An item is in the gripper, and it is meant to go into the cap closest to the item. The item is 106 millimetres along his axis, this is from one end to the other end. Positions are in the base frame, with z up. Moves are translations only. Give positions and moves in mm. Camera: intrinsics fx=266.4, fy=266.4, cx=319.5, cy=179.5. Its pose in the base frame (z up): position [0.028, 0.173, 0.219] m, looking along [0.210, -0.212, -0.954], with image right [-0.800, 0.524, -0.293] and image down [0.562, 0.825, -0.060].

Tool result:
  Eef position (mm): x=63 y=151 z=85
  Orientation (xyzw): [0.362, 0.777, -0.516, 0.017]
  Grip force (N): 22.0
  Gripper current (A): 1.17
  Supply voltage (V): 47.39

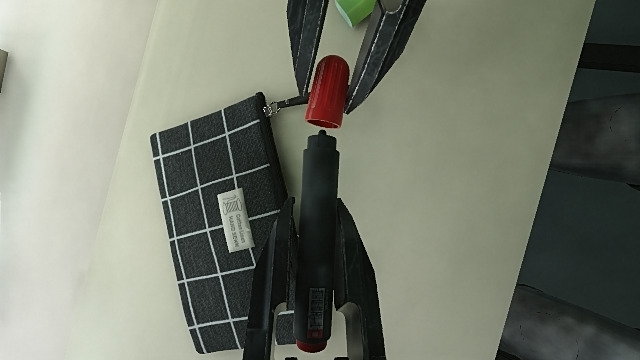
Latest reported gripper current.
1.17 A
